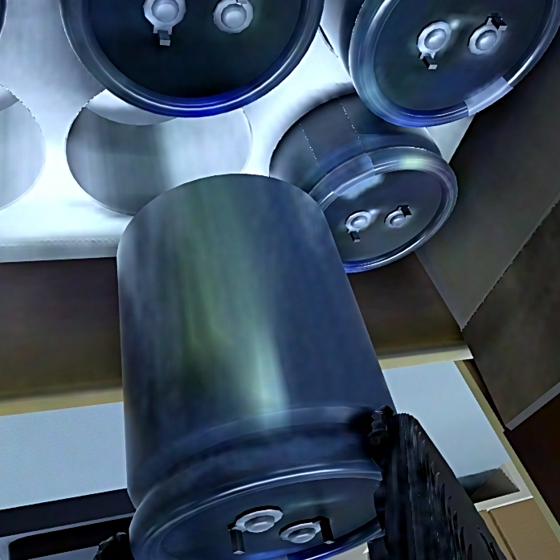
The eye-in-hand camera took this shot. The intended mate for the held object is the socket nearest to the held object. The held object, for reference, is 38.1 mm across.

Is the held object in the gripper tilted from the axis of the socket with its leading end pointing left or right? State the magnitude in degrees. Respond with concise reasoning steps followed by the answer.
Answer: Leading end at [225, 250]
50 mm back along its center line: [282, 533]
If it were straight, that would be at [299, 536]
The difference has a component of 16.5 px left
At about 7.65 px/mm, that's 16.5 / 7.65 = 2.2 mm
Its rear end leans asin(2.2 / 50) = 3° that way, so its leading end points right
Final answer: 3° right
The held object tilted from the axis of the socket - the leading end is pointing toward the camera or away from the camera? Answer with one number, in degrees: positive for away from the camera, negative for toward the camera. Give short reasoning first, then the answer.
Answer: If it were straight, the held object would be seen about 52° from end-on
It's seen about 48° from end-on
Its rear end leans 52 - 48 = 4° toward the camera, so its leading end points away from the camera
Final answer: 4
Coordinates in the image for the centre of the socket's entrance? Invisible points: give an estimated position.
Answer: [162, 154]
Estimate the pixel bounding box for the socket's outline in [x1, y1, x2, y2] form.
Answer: [64, 75, 251, 215]
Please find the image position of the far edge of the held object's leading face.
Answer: [236, 312]
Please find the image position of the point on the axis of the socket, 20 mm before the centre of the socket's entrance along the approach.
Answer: [176, 222]
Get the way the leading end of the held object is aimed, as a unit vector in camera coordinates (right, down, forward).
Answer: [-0.21, -0.74, 0.64]
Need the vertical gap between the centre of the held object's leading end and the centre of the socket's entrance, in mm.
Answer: 32.3
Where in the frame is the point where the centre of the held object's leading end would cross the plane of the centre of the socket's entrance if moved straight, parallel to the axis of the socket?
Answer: [195, 134]
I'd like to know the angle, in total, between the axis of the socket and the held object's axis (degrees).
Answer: 5
